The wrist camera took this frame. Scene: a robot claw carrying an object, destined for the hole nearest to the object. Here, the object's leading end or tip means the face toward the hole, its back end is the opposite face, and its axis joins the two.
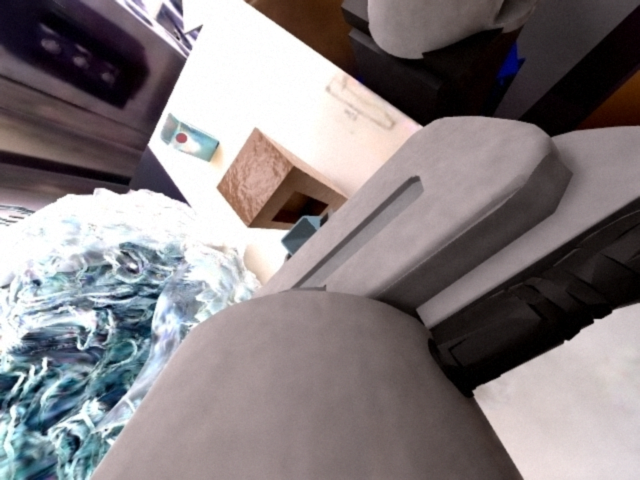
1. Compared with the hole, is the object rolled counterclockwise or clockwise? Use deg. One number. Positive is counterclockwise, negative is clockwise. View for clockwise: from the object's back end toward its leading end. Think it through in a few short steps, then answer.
Across its leading end, its midline runs from [299, 237] to [320, 215]
Matched to the hole, that would run from [299, 237] to [320, 215]
So it's rolled about 0°
Answer: 0
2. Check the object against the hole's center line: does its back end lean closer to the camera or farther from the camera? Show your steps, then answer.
If it were straight, the object would be seen about 69° from end-on
It's seen about 75° from end-on
Its back end leans 75 - 69 = 6° farther from the camera, so its leading end points closer to the camera
Answer: farther
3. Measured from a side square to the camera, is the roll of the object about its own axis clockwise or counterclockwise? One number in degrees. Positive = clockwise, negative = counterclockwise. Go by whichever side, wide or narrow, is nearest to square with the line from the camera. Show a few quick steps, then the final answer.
Across its leading end, its midline runs from [299, 237] to [320, 215]
Square to the camera, that would run from [297, 237] to [321, 216]
So it's rolled about 18° counterclockwise
Answer: -18
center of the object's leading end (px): [309, 226]
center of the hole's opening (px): [304, 211]
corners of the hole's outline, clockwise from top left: [295, 190], [329, 204], [310, 225], [270, 221]
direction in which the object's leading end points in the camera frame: [-0.65, -0.74, 0.17]
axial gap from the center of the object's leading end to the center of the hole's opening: 13.9 mm
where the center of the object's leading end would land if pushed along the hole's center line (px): [300, 216]
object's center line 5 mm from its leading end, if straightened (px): [313, 230]
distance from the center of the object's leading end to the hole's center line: 5.9 mm
